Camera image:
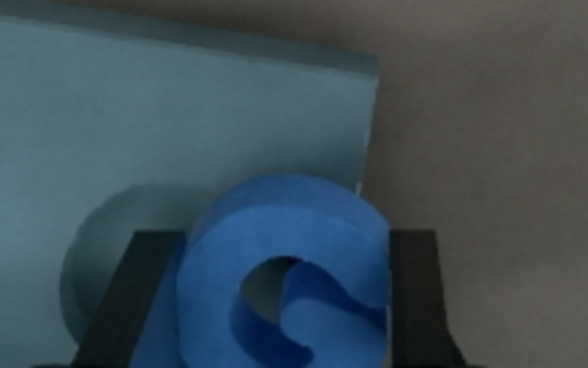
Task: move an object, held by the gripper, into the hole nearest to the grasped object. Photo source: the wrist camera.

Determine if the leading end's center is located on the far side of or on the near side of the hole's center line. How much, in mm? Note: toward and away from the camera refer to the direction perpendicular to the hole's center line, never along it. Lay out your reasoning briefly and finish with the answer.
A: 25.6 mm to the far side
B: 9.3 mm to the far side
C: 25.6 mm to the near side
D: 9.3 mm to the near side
Leading end at [289, 268], hole at [174, 287]
Gap along the axis ≈ 2.4 mm
Pushed straight in, it lands at [291, 261]
Its miss has a component of 57.7 px to the near side
Scale that way ≈ 6.2 px/mm
Offset = 57.7 / 6.2 = 9.3 mm
Answer: D
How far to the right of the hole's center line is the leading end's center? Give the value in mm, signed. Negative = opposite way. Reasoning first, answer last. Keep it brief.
Leading end at [289, 268], hole at [174, 287]
Gap along the axis ≈ 2.4 mm
Pushed straight in, it lands at [291, 261]
Its miss has a component of 104.7 px right
Scale that way ≈ 6.6 px/mm
Offset = 104.7 / 6.6 = 15.9 mm
Answer: 15.9
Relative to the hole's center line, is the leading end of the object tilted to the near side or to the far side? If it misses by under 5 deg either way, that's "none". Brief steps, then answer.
Leading end at [289, 268]
10 mm back along its center line: [284, 301]
If it were straight, that would be at [284, 300]
The difference has a component of 1.0 px to the far side
At about 6.7 px/mm, that's 1.0 / 6.7 = 0.1 mm
Its back end leans asin(0.1 / 10) = 1° that way, so its leading end points to the near side
Answer: none
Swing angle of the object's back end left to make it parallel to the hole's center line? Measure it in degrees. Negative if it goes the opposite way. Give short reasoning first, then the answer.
Leading end at [289, 268]
10 mm back along its center line: [284, 301]
If it were straight, that would be at [284, 300]
The difference has a component of 1.1 px right
At about 7.15 px/mm, that's 1.1 / 7.15 = 0.2 mm
Its back end leans asin(0.2 / 10) = 1° that way, so its leading end points left
Answer: 1
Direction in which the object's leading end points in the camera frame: [0.05, -0.17, 0.98]
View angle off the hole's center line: 28 deg
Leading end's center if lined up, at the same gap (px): [171, 294]
